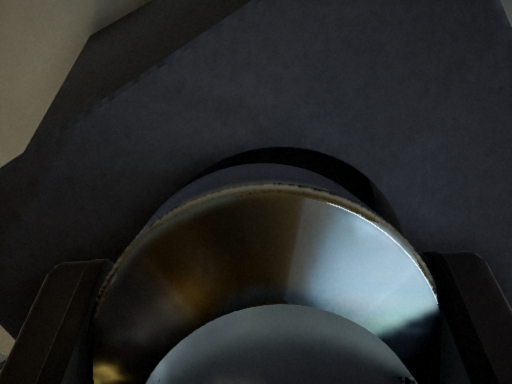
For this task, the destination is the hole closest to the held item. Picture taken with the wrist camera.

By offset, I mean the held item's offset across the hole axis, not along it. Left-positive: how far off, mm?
3 mm
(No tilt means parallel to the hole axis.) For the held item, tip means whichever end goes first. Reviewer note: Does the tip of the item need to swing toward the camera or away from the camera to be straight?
The tip needs to swing 10° toward the camera.
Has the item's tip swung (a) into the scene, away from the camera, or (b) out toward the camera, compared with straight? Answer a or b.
a
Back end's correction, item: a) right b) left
b
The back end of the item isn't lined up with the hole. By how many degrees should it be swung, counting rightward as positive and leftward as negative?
-2°
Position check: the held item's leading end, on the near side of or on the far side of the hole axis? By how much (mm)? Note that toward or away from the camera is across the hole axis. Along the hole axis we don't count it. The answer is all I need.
0 mm
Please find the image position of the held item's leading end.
[262, 295]
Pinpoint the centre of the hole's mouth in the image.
[277, 270]
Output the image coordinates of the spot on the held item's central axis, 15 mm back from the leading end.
[269, 348]
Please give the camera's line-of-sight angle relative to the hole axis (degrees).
29
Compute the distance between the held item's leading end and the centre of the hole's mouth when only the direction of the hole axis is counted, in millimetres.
5
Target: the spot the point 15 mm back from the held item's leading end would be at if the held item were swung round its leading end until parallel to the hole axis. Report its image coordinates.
[268, 370]
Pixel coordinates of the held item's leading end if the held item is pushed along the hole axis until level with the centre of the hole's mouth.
[260, 275]
